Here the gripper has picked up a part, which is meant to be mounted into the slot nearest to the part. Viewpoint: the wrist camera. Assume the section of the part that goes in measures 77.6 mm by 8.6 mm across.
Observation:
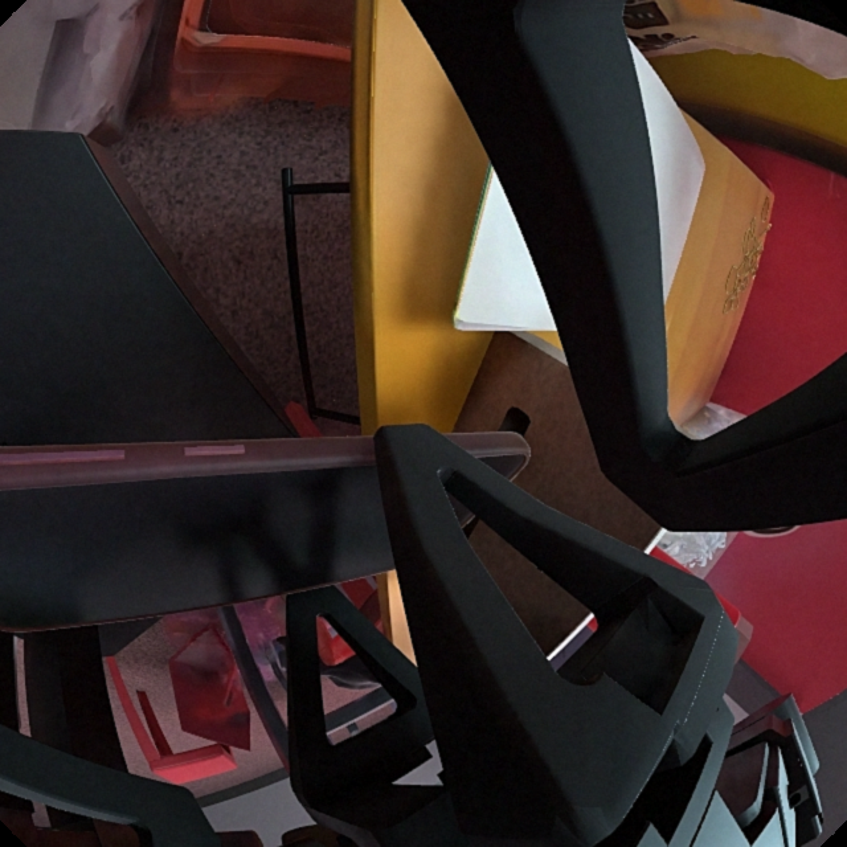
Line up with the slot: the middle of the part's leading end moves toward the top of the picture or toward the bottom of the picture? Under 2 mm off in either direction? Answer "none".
up
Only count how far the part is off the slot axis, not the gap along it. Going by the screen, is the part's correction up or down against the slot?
The correction is up on the screen.
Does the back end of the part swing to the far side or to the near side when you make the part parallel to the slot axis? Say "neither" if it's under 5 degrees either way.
neither
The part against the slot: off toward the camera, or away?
toward the camera
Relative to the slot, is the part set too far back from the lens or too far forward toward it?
Too far forward toward the lens, 9.8 mm.
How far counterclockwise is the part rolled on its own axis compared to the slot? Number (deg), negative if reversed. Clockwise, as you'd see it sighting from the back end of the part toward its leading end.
-15
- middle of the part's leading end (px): [472, 506]
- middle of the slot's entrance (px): [479, 494]
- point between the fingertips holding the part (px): [338, 522]
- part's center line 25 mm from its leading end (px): [419, 518]
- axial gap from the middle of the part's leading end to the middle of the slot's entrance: 15.6 mm
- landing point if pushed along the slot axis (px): [499, 499]
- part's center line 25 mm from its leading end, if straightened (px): [419, 518]
